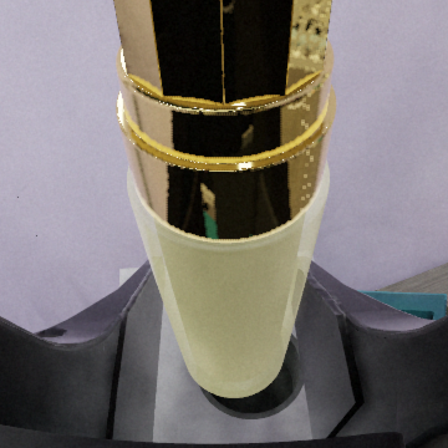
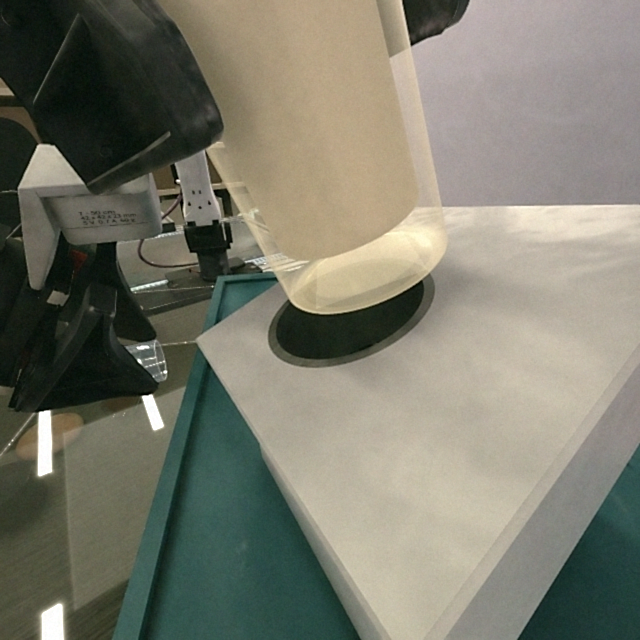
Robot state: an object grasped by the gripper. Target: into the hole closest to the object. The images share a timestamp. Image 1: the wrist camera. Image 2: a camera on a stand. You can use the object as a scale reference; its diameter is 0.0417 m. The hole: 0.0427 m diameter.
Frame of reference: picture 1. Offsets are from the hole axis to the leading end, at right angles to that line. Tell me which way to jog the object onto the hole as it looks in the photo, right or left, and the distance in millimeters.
Right, 7.1 millimeters

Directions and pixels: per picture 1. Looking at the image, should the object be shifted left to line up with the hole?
No

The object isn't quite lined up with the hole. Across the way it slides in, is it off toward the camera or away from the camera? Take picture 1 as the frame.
away

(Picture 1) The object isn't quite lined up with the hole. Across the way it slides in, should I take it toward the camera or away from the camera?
toward
